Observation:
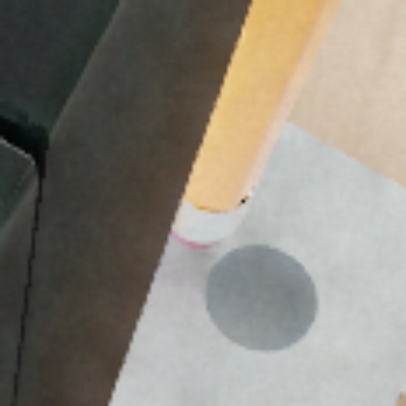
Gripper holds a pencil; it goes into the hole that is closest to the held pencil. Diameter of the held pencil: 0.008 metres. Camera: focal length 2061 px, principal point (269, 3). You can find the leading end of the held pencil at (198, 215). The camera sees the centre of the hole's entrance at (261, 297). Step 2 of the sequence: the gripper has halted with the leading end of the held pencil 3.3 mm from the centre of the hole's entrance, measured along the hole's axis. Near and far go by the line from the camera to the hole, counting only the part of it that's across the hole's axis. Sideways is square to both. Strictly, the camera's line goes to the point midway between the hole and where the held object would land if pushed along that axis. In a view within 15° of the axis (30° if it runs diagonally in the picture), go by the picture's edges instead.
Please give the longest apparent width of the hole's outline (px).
116
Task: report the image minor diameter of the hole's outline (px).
104
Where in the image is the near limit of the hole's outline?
(240, 346)
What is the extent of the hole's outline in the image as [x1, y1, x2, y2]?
[204, 245, 317, 351]
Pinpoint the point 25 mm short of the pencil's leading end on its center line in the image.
(222, 150)
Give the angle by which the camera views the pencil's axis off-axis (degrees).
13
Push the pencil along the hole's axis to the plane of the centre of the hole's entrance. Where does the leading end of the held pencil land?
(192, 230)
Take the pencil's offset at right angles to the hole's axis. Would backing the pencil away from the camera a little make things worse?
Yes
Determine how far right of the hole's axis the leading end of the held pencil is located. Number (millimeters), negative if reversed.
-8.7
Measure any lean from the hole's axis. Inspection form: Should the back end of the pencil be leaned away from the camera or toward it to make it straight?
The back end should be leaned 15° away from the camera.
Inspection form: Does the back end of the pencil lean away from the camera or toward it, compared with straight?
The back end leans 15° toward the camera.
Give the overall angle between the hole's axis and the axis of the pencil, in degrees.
15
